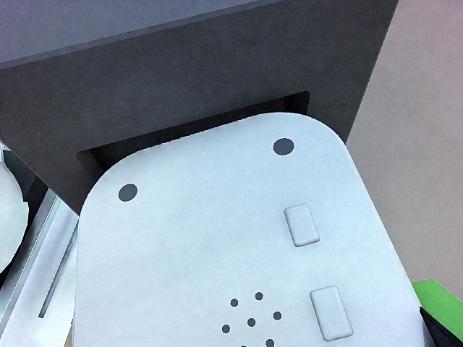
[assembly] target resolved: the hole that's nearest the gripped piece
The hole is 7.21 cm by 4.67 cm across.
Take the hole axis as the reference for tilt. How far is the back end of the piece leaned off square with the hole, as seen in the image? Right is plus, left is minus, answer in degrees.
-5°

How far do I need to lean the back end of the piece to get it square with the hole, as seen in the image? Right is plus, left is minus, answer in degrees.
5°

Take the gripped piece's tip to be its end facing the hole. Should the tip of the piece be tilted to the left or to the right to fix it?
The tip should be tilted to the left.

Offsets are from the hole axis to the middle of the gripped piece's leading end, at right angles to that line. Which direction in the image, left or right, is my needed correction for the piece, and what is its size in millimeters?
Left, 3.0 mm

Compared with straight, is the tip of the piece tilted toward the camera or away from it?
The tip is tilted 6° away from the camera.

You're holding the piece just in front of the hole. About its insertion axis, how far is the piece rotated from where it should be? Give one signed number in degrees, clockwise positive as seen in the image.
-9°

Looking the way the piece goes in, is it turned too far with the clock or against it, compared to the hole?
Against it

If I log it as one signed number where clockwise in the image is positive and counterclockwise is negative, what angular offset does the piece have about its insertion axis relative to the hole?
-9°
